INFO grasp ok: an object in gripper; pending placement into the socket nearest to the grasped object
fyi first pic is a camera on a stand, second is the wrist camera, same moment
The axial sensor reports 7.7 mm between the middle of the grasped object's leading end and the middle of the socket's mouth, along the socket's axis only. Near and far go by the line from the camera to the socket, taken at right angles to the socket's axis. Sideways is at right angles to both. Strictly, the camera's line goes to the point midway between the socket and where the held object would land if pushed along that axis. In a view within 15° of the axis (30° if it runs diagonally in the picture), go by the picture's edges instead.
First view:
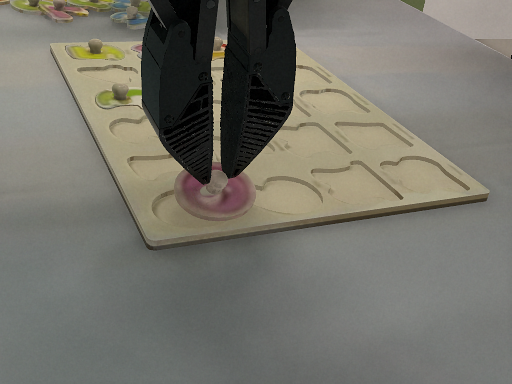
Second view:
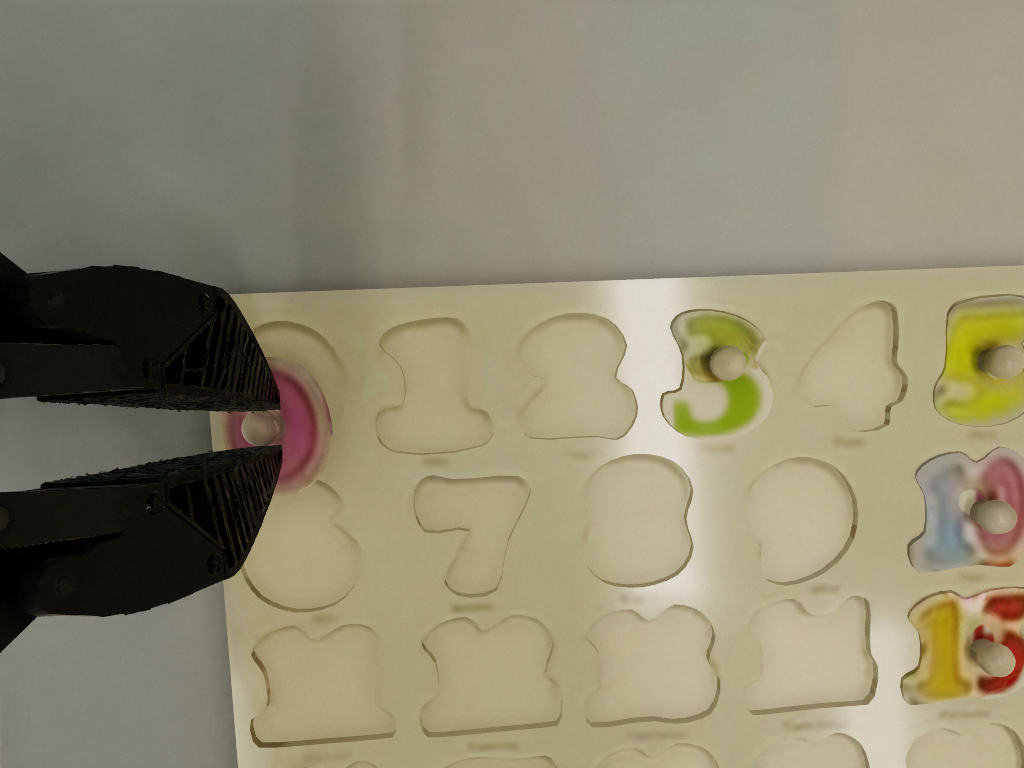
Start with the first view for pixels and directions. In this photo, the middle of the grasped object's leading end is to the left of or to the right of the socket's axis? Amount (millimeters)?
right, 10.6 mm

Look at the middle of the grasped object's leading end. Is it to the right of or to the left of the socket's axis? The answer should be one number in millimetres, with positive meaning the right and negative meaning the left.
+10.6

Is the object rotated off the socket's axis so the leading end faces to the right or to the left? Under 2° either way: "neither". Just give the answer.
left

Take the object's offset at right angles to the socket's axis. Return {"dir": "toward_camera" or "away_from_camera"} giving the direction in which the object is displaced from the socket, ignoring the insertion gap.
{"dir": "away_from_camera"}

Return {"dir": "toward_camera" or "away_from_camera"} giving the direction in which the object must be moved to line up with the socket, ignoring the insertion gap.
{"dir": "toward_camera"}

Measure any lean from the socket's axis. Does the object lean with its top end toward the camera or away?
toward

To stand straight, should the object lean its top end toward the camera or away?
away

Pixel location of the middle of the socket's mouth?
(194, 206)

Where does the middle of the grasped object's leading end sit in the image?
(215, 193)

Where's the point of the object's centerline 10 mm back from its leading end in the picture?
(219, 180)

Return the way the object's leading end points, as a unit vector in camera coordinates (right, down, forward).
[-0.26, 0.65, 0.71]

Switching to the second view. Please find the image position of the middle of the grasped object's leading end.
(277, 425)

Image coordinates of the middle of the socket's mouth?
(285, 389)

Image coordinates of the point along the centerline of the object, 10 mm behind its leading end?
(256, 431)

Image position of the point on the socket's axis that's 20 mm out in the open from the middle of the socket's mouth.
(264, 395)

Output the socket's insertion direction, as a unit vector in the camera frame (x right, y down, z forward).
[-0.04, -0.08, 1.00]

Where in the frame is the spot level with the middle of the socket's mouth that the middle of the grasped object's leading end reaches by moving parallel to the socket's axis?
(284, 422)

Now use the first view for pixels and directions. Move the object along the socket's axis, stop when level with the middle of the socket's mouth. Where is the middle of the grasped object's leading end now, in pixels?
(214, 205)

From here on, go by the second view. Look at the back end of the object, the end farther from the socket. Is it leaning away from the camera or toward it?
Away

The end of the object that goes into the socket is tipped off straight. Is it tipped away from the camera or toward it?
toward

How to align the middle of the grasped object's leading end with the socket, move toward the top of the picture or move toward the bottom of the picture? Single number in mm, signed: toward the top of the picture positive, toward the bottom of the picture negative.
+10.2
